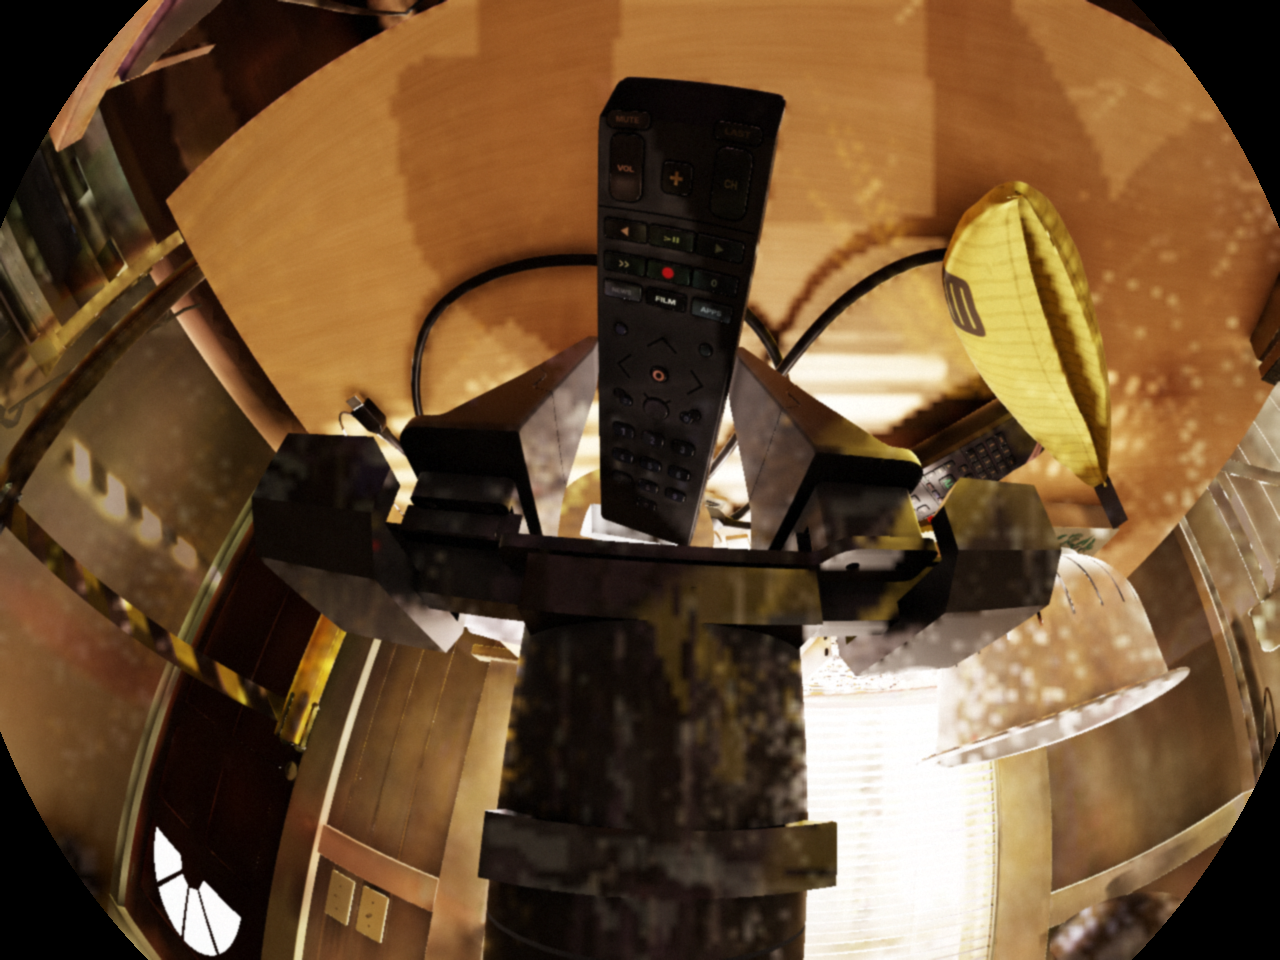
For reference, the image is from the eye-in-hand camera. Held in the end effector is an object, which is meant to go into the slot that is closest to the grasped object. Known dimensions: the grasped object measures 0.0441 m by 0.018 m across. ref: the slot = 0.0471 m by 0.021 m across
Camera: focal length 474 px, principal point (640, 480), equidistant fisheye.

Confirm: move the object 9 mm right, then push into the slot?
No. That move goes the wrong way. Twist the object 12 deg counterclockwise, as seen from its tail end. Move the object 9 mm left. Then push it straight in.
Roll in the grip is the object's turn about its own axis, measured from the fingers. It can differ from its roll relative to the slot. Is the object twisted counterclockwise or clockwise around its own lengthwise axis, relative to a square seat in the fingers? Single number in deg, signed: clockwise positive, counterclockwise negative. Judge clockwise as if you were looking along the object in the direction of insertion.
18
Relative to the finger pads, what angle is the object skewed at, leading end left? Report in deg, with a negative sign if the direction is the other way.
1
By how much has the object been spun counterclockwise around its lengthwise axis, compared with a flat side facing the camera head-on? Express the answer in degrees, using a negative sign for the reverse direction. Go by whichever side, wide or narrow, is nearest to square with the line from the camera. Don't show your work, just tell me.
-15
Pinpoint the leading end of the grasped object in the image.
(650, 520)
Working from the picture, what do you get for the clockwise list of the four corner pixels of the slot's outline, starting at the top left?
(588, 502), (680, 517), (676, 553), (579, 537)
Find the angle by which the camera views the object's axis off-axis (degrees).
35 deg
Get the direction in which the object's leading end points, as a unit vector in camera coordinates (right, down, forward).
[-0.05, 0.64, 0.77]
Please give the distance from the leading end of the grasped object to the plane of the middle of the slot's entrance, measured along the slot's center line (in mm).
9 mm
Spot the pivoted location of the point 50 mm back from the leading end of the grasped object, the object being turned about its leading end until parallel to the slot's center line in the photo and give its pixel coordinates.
(660, 448)
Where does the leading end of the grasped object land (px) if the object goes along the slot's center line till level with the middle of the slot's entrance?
(648, 530)
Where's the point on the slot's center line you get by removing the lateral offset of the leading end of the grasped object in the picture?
(632, 517)
